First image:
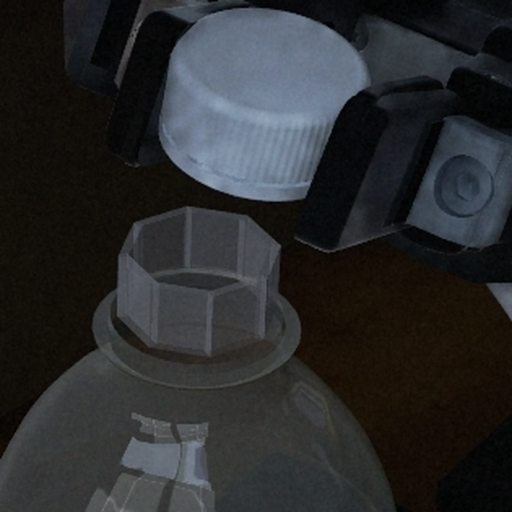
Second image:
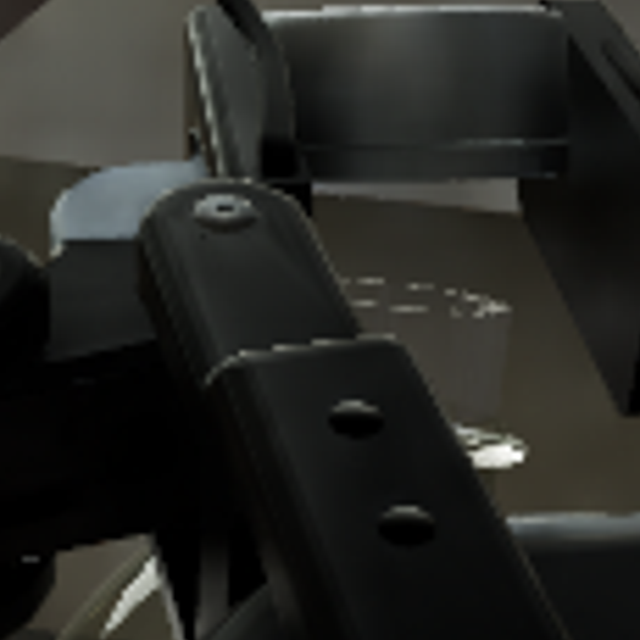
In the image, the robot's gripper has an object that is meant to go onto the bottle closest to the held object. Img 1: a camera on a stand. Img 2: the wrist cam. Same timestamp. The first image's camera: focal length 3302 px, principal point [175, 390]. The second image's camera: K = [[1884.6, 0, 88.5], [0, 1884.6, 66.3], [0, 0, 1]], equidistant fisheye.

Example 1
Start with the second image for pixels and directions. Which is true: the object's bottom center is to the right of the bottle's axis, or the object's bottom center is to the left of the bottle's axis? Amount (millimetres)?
0.3 mm right
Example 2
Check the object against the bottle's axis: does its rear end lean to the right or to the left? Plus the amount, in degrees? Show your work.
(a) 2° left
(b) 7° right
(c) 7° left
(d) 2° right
Bottom at [410, 172]
10 mm back along its center line: [408, 58]
If it were straight, that would be at [423, 59]
The difference has a component of 14.8 px to the left
At about 11.29 px/mm, that's 14.8 / 11.29 = 1.3 mm
Its rear end leans asin(1.3 / 10) = 7° that way, so its bottom points to the right
=> c
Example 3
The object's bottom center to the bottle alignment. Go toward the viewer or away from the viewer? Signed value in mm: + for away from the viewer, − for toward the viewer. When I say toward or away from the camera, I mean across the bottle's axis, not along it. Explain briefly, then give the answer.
The second image: bottom at [410, 172], bottle at [391, 294]
The first image: bottom at [257, 141], bottle at [199, 250]
Let g be the gap along the axis, d the offset away from the second image's camera, and s the offset to the right in the second image
s ≈ 0.3 mm
In the second image it looks 10.9 mm out along the axis: 0.99 g + 0.11 d = 10.9
In the first image it looks 7.6 mm across the axis (right is positive): -0.62 d - 0.78 s = 7.6
Solving: g = 12.4 mm, d = -12.6 mm
=> 12.6
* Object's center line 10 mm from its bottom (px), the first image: [268, 84]
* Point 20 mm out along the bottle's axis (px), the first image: [204, 130]
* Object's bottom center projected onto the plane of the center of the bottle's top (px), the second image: [392, 309]
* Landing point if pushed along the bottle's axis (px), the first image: [253, 213]
